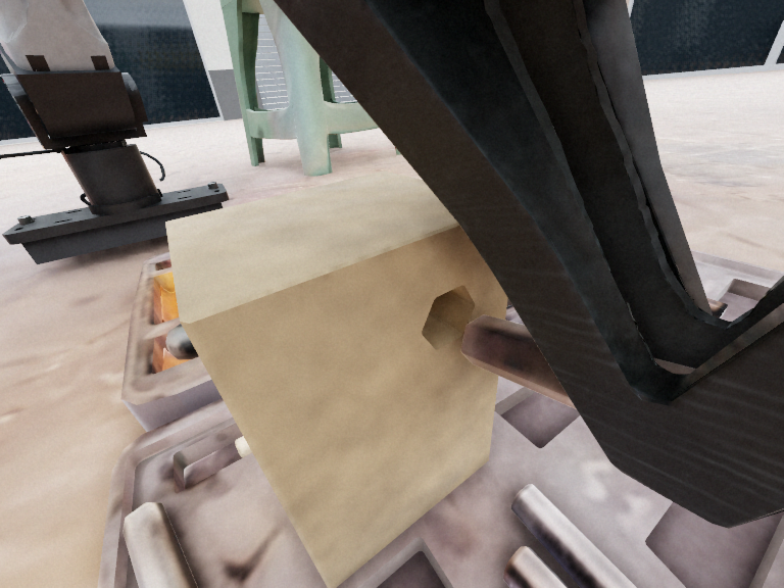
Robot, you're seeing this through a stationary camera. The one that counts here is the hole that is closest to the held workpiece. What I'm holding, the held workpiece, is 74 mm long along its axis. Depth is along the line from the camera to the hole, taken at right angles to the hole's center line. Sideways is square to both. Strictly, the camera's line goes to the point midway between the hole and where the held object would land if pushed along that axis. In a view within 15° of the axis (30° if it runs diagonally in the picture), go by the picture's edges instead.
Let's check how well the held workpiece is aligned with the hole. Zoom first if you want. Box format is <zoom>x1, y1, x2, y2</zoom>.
<zoom>400, 250, 570, 420</zoom>
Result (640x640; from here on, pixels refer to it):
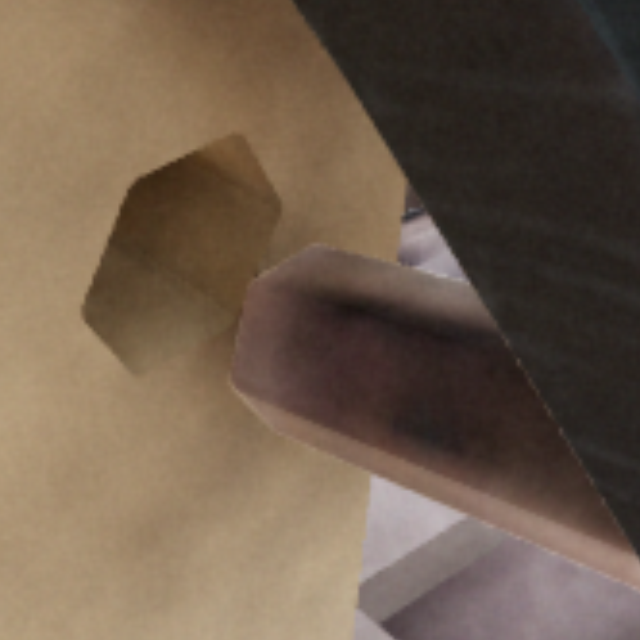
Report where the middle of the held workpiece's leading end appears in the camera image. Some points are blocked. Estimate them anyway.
(285, 333)
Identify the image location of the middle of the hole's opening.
(186, 258)
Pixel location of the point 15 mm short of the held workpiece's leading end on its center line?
(523, 415)
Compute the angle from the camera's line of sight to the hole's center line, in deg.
53.8°
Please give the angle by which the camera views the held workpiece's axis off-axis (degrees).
51.0°
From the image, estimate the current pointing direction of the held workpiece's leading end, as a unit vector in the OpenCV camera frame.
[-0.55, -0.15, 0.82]
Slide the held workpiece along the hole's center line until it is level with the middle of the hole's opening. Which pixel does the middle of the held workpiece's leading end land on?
(242, 304)
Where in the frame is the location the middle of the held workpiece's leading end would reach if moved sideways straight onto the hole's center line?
(230, 287)
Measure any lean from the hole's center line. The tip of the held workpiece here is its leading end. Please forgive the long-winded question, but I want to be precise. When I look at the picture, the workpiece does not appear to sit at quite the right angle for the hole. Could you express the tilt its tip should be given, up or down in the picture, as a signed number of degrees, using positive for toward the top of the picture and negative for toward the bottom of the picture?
+12.1°
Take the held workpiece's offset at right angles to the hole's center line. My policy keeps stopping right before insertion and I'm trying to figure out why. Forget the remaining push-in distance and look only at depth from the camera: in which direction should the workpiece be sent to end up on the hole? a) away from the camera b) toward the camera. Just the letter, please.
b
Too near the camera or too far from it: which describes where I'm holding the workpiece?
Too far from it.
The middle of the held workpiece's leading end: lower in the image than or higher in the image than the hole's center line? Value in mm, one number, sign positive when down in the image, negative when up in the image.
0.5
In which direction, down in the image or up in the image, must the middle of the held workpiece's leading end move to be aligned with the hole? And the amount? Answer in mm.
Up, 0.5 mm
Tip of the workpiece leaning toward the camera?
No
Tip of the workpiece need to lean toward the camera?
Yes
